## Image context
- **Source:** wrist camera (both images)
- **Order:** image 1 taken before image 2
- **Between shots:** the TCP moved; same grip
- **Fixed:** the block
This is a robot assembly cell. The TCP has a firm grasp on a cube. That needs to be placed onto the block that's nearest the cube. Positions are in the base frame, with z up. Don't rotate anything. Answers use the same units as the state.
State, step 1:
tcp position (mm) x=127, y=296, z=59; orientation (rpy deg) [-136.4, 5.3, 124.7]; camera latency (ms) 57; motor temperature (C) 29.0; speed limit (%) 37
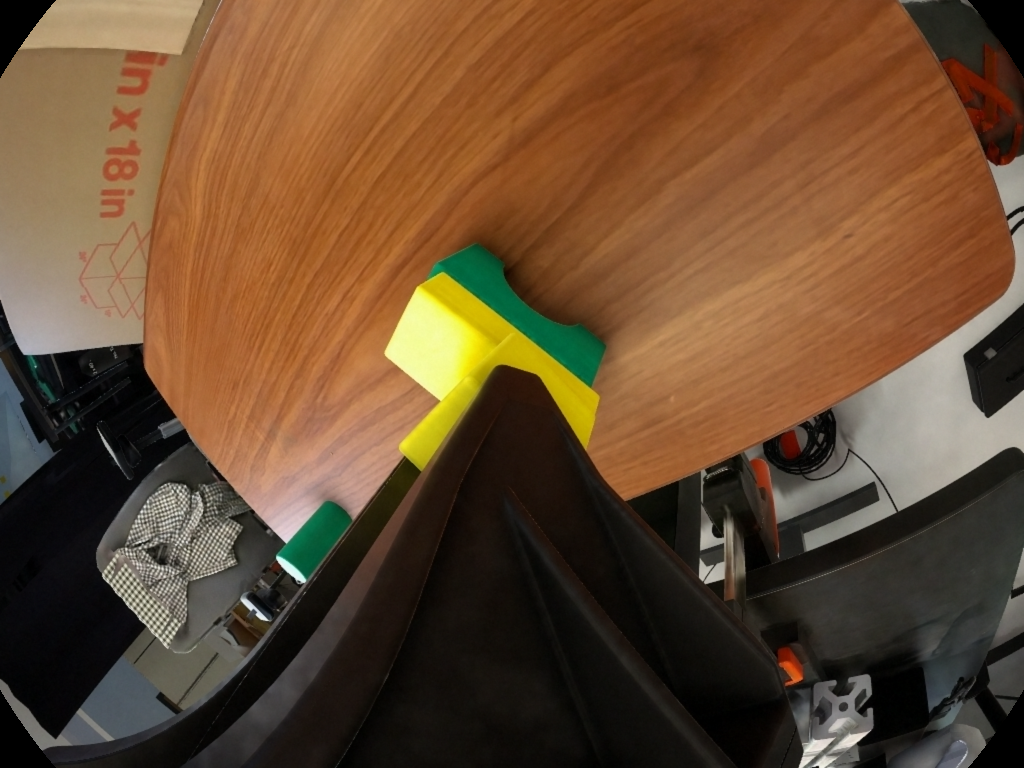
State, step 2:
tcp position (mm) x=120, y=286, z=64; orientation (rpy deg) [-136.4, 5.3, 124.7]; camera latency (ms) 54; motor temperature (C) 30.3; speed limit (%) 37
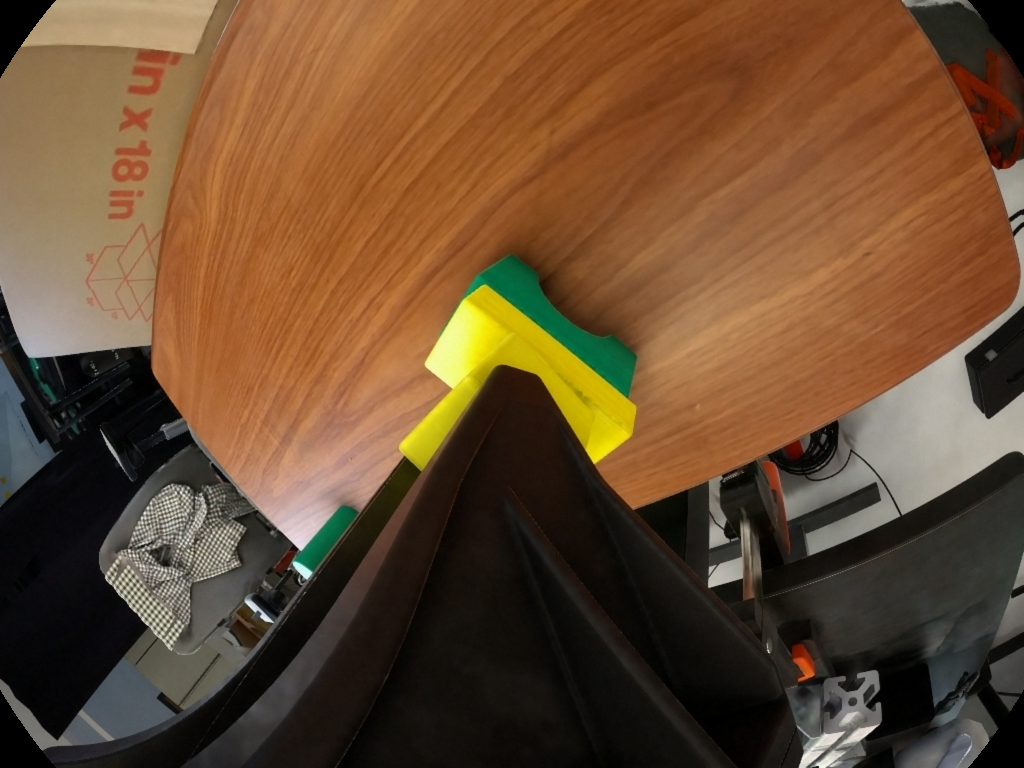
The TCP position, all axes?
x=120, y=286, z=64

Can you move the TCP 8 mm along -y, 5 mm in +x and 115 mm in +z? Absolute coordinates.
x=125, y=278, z=179
